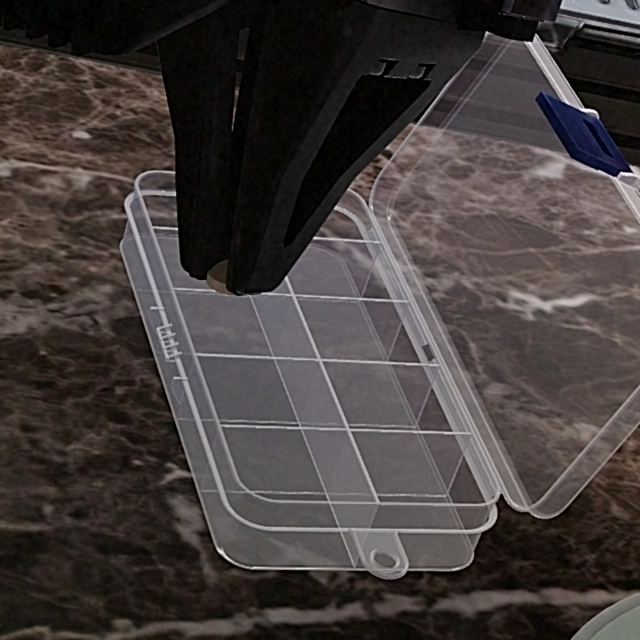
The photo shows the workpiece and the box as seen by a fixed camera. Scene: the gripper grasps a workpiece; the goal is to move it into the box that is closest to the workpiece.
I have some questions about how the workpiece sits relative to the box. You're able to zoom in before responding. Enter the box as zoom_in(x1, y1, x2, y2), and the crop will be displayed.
zoom_in(90, 150, 430, 490)
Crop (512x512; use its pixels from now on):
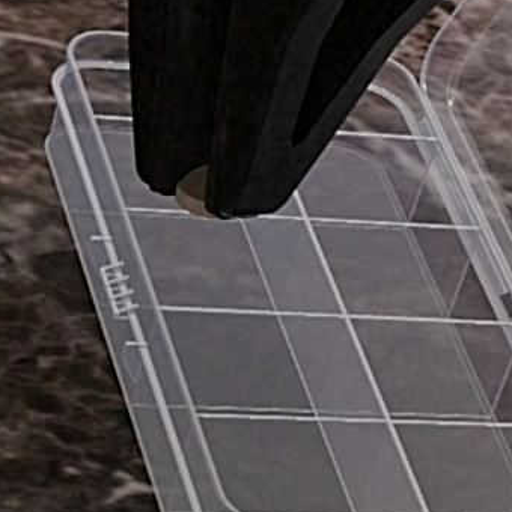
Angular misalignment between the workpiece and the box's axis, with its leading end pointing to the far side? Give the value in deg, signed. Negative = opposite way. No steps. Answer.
-4
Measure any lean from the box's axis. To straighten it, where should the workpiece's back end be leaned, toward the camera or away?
It should be leaned toward the camera.
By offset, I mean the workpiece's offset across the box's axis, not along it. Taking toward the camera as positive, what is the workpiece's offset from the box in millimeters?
-5.6 mm
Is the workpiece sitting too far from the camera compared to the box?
Yes
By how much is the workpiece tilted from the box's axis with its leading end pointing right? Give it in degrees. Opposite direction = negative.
8
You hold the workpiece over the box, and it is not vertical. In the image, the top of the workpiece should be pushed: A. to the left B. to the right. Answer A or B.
B
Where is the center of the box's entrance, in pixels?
[233, 262]
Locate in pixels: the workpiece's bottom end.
[211, 207]
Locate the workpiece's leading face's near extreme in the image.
[205, 226]
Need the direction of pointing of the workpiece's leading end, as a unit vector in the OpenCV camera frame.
[-0.13, 0.85, 0.51]
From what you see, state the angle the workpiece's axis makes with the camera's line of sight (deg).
60°
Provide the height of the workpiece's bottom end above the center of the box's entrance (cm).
0.48 cm
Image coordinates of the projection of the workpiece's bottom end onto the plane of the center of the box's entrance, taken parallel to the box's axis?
[204, 232]
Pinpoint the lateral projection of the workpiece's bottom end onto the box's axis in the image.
[241, 237]
